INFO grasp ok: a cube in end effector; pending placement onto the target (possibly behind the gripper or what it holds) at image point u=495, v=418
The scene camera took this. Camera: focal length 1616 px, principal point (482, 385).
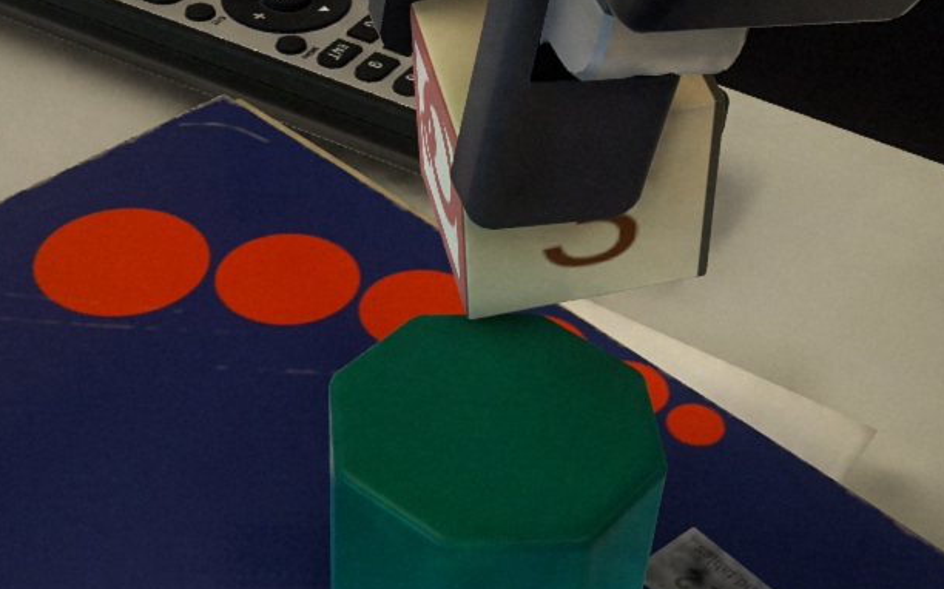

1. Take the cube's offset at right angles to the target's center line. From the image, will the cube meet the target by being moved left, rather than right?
Yes

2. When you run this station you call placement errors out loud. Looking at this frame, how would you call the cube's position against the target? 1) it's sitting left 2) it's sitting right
2

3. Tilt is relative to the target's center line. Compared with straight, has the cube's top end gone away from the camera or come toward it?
Toward

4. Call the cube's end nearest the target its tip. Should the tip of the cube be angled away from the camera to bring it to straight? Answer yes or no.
no

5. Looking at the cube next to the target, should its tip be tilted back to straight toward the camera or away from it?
Its tip should be tilted back toward the camera.

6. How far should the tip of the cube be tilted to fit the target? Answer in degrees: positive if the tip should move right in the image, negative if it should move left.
-4°

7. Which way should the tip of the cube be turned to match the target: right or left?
Left

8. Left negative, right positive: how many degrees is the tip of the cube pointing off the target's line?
4°

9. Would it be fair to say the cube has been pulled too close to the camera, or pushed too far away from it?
pushed

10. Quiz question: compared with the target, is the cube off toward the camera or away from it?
Away from it
